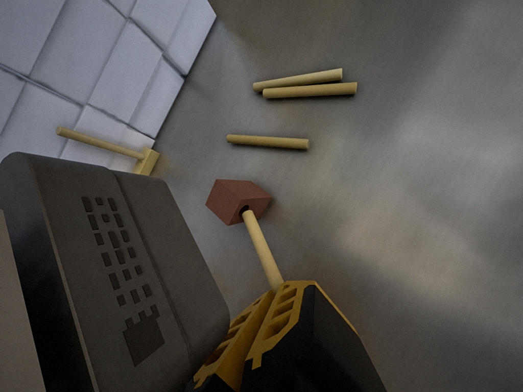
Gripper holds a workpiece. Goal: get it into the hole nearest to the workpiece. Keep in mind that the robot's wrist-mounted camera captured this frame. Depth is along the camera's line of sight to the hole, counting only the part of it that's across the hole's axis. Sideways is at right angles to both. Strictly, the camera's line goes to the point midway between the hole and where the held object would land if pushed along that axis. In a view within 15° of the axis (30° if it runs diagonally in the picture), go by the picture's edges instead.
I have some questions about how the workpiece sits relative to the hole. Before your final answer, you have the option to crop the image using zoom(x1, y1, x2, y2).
zoom(190, 170, 290, 270)
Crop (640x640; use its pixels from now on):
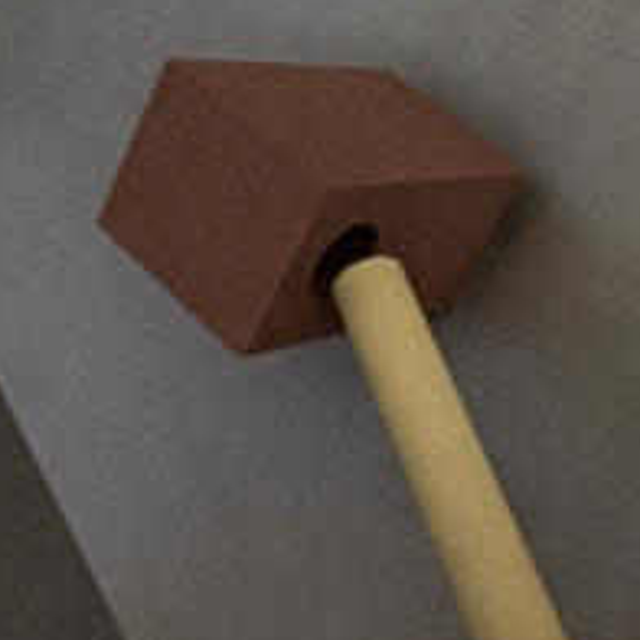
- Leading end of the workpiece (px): [365, 276]
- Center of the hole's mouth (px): [344, 261]
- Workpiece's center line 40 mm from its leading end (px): [493, 579]
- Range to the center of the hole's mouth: 15.6 cm
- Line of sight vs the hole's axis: 63 deg
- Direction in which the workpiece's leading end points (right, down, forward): [-0.38, -0.77, 0.52]
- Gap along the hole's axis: 3.6 mm
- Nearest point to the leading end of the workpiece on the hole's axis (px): [364, 278]
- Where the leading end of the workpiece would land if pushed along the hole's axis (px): [345, 259]

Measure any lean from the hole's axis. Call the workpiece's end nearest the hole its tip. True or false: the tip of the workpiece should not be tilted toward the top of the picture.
True

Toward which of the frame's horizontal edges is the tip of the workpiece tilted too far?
Toward the top edge

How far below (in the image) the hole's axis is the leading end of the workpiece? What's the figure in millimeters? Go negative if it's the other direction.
-0.3

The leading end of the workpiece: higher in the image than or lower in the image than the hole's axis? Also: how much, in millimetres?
Higher, 0.3 mm

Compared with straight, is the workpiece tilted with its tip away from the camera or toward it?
It's tilted with its tip away from the camera.

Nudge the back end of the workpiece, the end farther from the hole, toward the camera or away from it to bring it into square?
Away from it
